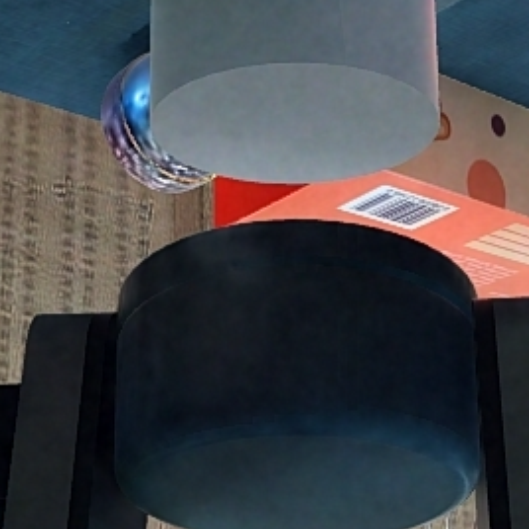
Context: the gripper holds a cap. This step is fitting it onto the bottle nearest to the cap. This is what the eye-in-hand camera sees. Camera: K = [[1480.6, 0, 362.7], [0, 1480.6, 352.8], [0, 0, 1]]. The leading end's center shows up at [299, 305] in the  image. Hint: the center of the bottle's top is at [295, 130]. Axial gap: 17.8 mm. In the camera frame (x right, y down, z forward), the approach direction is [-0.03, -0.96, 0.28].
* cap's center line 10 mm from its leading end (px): [298, 409]
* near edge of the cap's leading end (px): [298, 214]
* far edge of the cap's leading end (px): [299, 378]
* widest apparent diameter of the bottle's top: 288 px
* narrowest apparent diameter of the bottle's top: 123 px
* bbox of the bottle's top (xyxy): [151, 62, 439, 186]
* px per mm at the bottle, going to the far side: 4.6
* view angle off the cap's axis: 63°
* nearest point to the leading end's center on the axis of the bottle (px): [298, 311]
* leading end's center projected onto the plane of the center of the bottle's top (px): [296, 122]
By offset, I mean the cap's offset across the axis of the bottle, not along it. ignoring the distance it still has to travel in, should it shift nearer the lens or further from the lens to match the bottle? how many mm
further from the lens, 1.8 mm
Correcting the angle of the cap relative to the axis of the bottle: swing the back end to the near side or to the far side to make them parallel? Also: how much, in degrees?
far side, 9°
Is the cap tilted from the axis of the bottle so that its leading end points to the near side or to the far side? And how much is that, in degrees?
far side, 9°
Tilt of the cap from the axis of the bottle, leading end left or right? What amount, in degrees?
right, 1°
